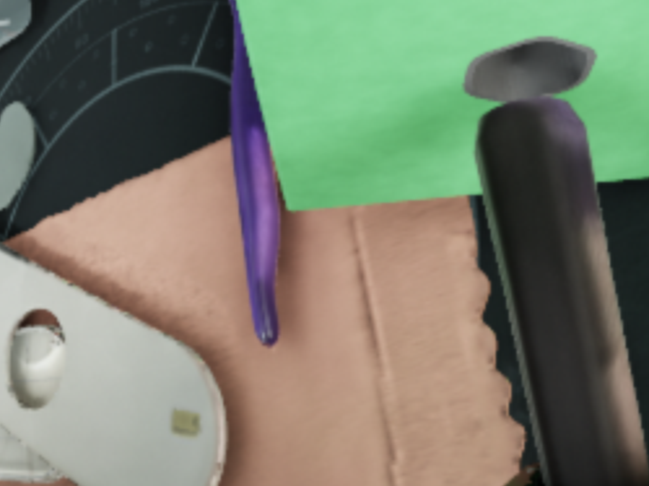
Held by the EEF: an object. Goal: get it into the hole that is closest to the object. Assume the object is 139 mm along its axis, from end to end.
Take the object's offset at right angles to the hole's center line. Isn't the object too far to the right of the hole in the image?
No

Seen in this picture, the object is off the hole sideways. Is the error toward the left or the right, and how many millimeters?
Toward the left, 2.2 mm

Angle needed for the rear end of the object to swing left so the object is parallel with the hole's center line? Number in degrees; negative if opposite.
1

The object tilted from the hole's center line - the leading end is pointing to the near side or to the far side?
Near side

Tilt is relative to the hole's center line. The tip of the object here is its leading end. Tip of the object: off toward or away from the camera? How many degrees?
Toward, 4°
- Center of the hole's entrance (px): (529, 72)
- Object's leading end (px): (522, 108)
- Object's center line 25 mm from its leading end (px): (551, 251)
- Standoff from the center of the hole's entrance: 0.0066 m
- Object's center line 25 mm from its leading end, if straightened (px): (548, 249)
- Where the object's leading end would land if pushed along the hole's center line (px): (516, 74)
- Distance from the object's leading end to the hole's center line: 0.0022 m
